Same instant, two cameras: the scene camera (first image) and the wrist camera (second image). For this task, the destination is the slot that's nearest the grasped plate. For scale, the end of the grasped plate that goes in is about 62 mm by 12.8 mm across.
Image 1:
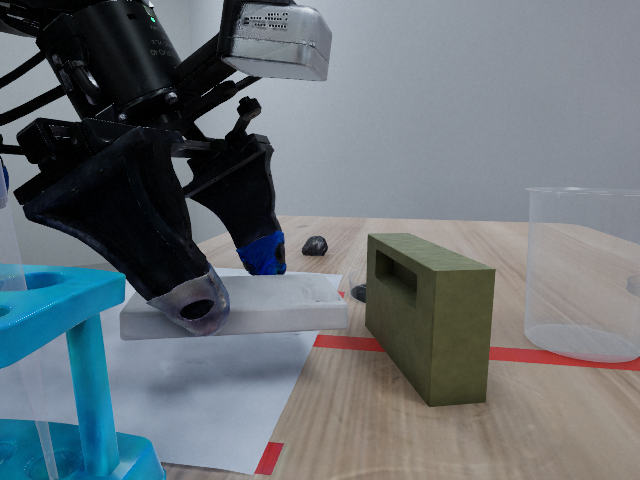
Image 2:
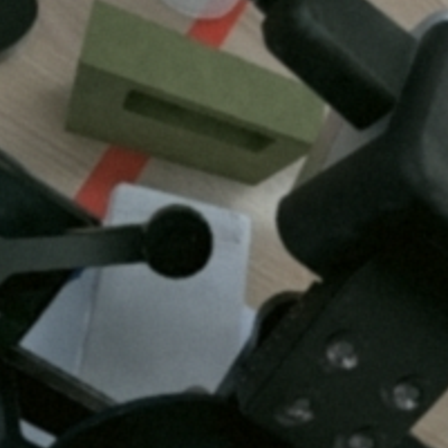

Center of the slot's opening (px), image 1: (393, 275)
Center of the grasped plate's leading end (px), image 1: (335, 298)
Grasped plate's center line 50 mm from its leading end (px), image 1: (240, 301)
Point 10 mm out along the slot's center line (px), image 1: (375, 276)
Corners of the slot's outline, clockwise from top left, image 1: (376, 248), (417, 274), (415, 310), (375, 276)
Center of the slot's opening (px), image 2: (201, 124)
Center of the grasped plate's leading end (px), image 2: (185, 201)
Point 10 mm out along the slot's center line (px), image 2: (198, 145)
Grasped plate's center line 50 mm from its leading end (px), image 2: (167, 316)
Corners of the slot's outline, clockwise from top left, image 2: (130, 88), (277, 139), (258, 153), (121, 108)
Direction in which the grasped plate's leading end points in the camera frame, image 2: [0.11, -0.95, 0.29]
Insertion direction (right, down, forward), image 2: [0.12, -0.95, 0.29]
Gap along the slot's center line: 32.2 mm
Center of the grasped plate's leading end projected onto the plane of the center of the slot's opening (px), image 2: (195, 135)
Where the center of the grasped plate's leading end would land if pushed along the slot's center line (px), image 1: (393, 295)

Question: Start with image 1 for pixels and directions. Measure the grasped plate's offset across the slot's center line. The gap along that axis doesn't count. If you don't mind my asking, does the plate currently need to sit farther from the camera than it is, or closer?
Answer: closer

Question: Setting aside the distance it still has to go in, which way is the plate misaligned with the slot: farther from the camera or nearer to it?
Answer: Farther

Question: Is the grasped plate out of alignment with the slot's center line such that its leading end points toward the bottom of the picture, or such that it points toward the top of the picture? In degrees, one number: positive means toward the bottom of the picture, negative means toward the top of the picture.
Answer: 0

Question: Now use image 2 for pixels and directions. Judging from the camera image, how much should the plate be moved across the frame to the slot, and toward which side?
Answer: 1.8 mm toward the right

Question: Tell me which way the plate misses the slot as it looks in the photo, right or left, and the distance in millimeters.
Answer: Left, 1.8 millimeters
